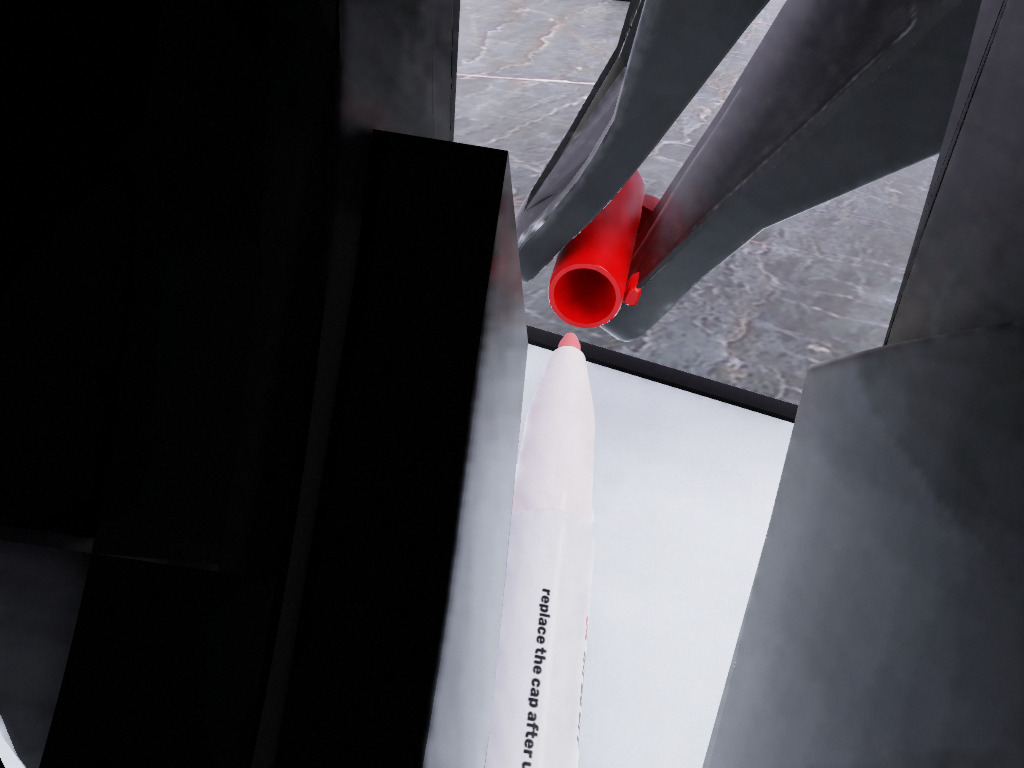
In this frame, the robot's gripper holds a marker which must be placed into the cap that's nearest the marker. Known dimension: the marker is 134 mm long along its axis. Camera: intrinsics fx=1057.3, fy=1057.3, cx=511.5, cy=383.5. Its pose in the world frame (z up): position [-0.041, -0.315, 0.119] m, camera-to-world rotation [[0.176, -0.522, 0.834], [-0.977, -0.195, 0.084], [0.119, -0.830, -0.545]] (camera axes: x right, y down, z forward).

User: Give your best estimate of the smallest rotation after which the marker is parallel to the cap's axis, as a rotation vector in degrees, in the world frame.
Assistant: [0, 10, -5]

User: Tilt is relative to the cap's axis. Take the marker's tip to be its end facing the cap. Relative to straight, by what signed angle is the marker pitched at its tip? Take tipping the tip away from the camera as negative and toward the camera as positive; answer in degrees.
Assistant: +10°

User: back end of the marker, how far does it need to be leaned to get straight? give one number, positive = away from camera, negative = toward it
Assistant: -10°

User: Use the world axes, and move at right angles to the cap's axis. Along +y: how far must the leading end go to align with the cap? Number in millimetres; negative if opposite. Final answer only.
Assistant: -0.3

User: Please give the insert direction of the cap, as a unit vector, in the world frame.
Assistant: [1.00, 0.00, 0.02]

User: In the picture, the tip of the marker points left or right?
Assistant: left

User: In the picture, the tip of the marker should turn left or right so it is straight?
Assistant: right

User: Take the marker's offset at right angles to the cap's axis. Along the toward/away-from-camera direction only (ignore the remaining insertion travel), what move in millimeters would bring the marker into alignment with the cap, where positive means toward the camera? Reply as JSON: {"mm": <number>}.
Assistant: {"mm": -1.7}

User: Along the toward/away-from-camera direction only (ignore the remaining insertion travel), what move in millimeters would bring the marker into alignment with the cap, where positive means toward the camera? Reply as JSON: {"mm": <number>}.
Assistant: {"mm": -1.7}

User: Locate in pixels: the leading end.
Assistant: (571, 335)

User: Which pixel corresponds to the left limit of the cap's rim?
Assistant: (554, 288)

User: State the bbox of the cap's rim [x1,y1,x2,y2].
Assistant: [553, 268, 615, 323]

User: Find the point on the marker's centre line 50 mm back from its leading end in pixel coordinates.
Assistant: (530, 683)

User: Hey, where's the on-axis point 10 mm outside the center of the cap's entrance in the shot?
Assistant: (575, 331)

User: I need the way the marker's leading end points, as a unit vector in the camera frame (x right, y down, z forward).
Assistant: [0.12, -0.69, 0.72]

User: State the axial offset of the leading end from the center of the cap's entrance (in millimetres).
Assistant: 14.2 mm

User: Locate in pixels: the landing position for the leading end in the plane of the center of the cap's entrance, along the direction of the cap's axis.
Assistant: (584, 285)
